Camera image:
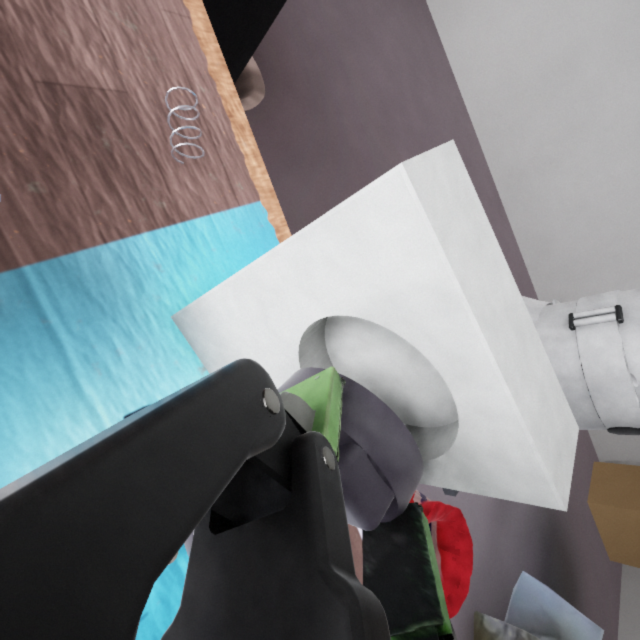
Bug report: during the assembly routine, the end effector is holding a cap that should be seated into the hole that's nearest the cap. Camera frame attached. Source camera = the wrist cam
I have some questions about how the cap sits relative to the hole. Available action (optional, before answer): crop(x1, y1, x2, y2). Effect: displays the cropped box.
crop(280, 190, 580, 490)
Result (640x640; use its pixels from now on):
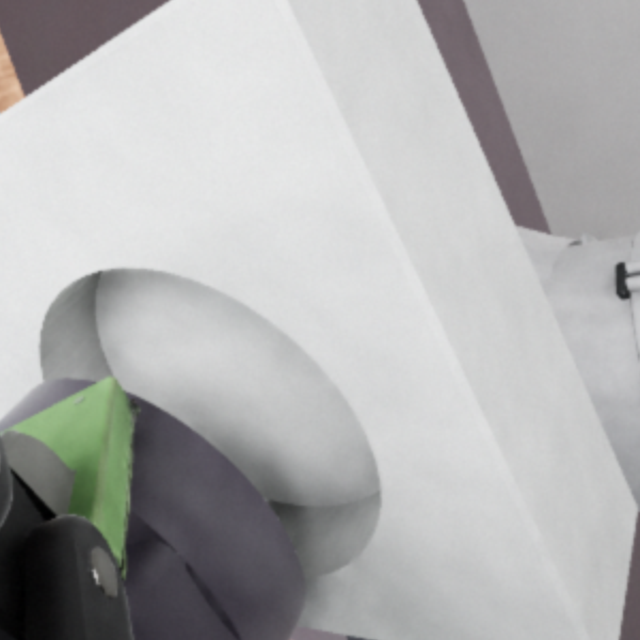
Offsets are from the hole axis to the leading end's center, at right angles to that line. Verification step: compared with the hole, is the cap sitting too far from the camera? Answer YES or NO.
YES
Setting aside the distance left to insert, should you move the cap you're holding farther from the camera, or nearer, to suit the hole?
Nearer
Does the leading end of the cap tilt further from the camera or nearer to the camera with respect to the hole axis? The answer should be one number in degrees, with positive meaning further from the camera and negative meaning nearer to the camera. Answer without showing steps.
-3
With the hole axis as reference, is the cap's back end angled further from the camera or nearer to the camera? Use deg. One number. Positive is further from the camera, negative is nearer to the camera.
3
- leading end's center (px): x=147, y=510
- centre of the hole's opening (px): x=186, y=433
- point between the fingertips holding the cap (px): x=157, y=552
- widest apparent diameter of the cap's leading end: 352 px
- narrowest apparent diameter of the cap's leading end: 158 px
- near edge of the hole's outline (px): x=270, y=321
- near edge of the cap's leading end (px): x=206, y=437
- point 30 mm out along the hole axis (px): x=78, y=568
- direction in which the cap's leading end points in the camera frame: [0.60, -0.53, 0.60]
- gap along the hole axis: 3.1 mm
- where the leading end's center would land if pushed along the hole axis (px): x=156, y=498
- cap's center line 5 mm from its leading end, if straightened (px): x=132, y=529
